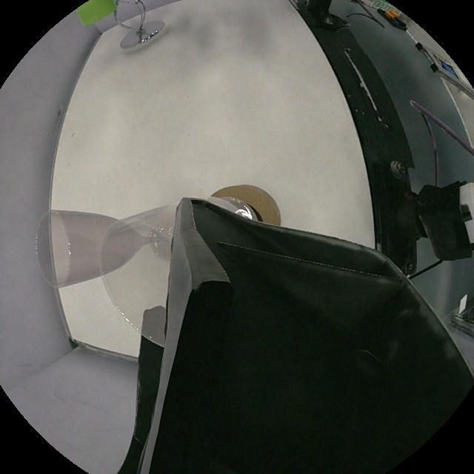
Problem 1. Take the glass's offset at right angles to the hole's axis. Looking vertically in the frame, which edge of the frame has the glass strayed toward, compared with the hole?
The top edge
